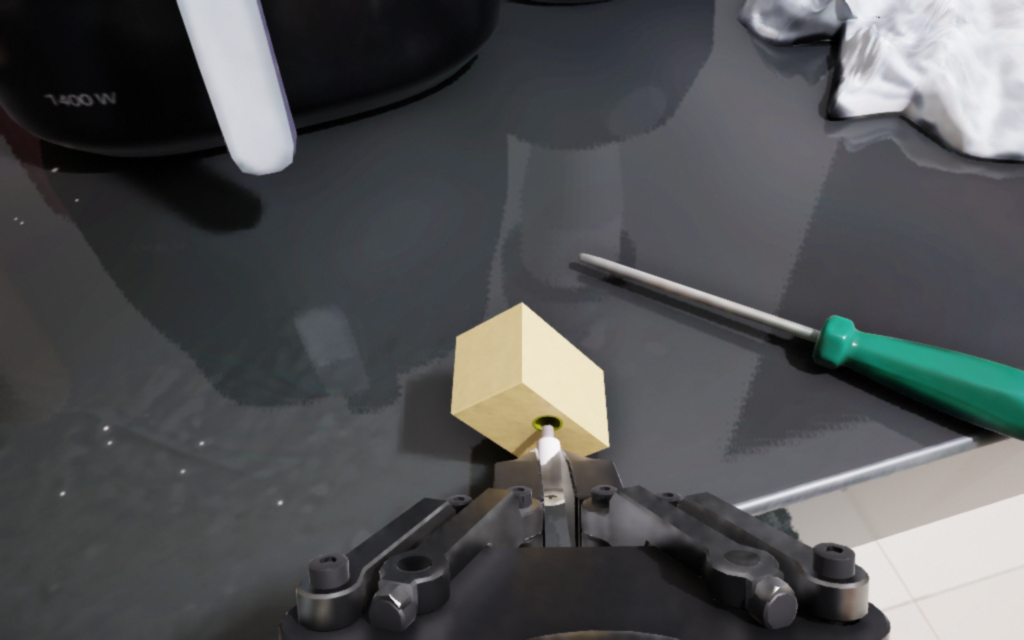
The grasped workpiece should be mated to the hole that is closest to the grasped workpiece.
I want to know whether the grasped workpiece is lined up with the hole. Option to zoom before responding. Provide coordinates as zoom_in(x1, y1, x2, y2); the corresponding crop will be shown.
zoom_in(470, 390, 620, 540)
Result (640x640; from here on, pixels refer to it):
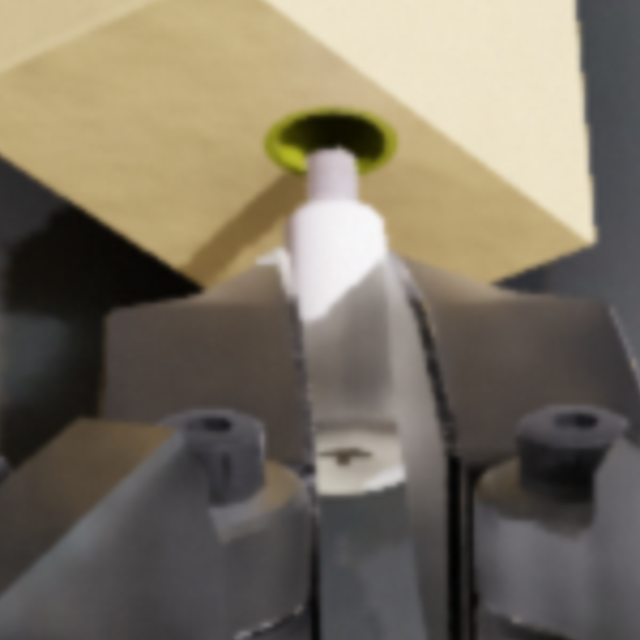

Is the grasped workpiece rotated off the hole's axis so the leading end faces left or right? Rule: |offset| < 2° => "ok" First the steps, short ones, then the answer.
Leading end at (330, 156)
20 mm back along its center line: (341, 417)
If it were straight, that would be at (336, 406)
The difference has a component of 5.2 px right
At about 14.64 px/mm, that's 5.2 / 14.64 = 0.4 mm
Its tail end leans asin(0.4 / 20) = 1° that way, so its leading end points left
=> ok

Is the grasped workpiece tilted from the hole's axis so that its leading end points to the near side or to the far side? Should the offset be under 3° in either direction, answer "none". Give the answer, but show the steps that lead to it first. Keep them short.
If it were straight, the grasped workpiece would be seen about 57° from end-on
It's seen about 62° from end-on
Its tail end leans 62 - 57 = 5° to the far side, so its leading end points to the near side
=> Near side

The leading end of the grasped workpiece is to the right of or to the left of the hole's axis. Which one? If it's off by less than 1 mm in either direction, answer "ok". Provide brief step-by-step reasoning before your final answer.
Leading end at (330, 156), hole at (330, 143)
Gap along the axis ≈ 0.6 mm
Pushed straight in, it lands at (330, 149)
Its miss has a component of 0.8 px left
Scale that way ≈ 13.86 px/mm
Offset = 0.8 / 13.86 = 0.1 mm
=> ok

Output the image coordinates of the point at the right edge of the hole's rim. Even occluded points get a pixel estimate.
(387, 142)

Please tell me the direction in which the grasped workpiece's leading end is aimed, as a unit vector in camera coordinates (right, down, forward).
[-0.01, -0.81, 0.58]

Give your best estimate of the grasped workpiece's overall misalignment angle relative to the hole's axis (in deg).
5°
